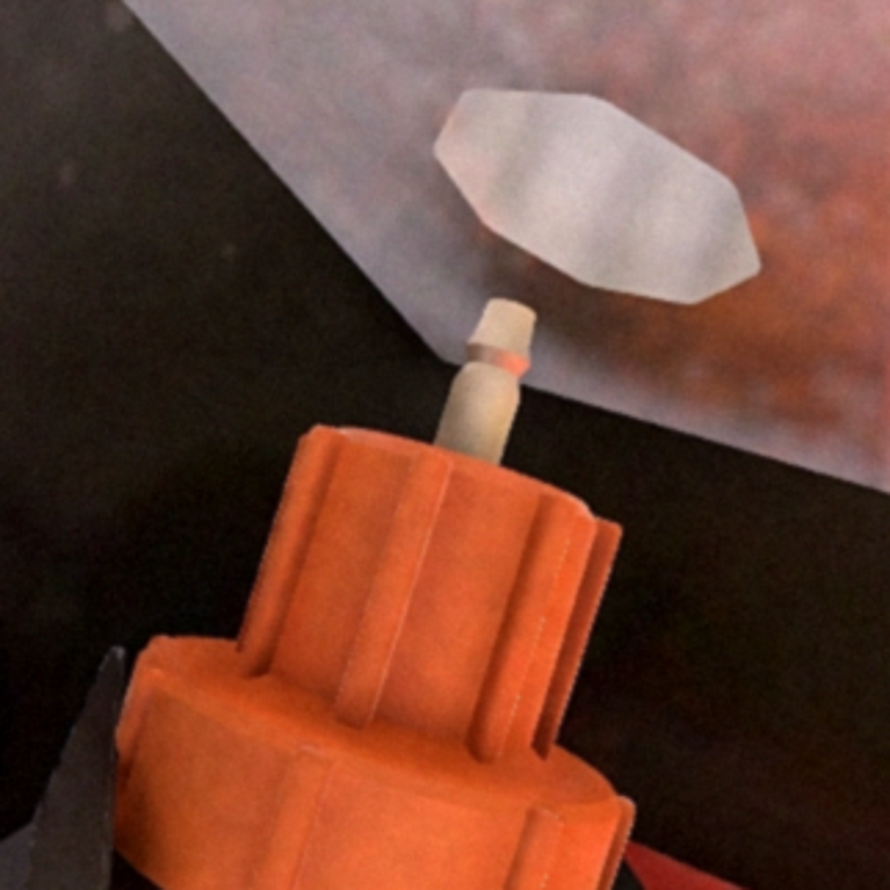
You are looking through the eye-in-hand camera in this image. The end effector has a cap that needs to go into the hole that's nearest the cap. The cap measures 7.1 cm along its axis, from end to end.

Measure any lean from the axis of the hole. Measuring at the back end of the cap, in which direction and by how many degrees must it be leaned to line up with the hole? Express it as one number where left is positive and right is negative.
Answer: +8°

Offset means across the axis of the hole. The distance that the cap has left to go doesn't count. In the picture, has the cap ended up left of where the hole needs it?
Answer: Yes

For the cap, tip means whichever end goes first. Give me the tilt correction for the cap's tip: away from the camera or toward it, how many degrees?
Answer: Away from the camera, 4°
